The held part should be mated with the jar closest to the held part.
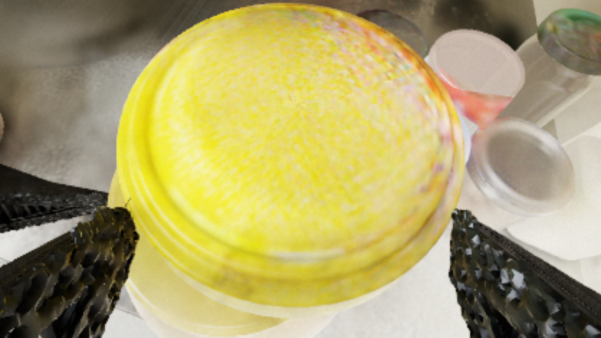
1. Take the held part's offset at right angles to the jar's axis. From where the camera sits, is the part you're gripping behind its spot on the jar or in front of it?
Behind
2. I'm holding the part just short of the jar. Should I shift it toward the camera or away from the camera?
I should shift it toward the camera.
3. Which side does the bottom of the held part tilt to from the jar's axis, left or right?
left
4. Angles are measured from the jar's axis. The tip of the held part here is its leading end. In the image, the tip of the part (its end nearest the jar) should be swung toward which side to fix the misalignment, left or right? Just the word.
right
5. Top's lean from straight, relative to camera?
4° away from the camera.
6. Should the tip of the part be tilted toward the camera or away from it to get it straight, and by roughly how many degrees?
Away from the camera, 4°
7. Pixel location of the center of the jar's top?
(236, 175)
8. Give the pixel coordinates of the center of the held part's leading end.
(293, 132)
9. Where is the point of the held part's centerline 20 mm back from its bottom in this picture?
(296, 103)
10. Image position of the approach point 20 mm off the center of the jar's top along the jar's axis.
(229, 157)
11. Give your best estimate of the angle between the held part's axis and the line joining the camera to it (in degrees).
31°
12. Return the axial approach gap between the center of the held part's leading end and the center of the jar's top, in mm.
22.5 mm
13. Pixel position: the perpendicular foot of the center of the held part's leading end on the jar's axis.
(228, 155)
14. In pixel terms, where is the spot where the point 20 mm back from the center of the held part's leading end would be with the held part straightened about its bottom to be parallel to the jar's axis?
(294, 106)
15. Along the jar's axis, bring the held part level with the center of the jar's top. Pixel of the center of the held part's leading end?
(292, 155)
